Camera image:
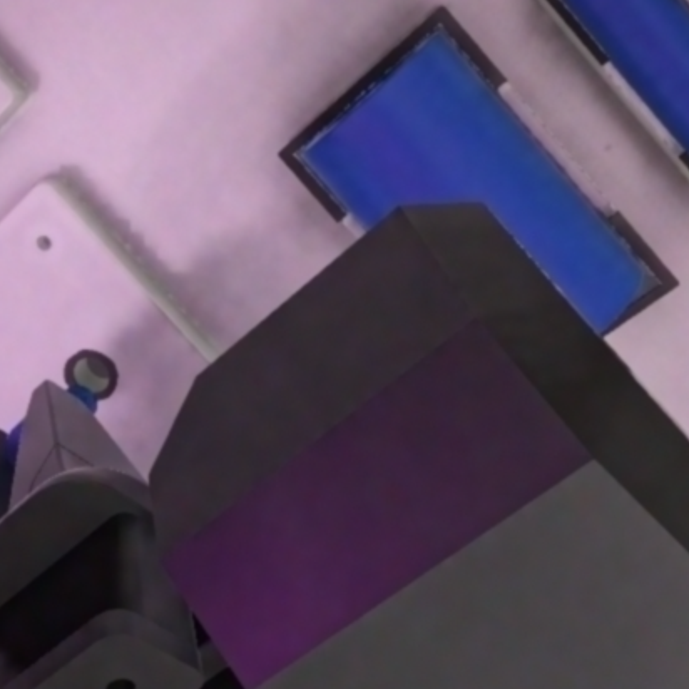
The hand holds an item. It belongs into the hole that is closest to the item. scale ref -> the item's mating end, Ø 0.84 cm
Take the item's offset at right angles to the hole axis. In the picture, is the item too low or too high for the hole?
It's too low in the picture.

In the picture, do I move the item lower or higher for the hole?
Move it higher in the picture.

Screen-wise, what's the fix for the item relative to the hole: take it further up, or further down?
Take it further up on the screen.
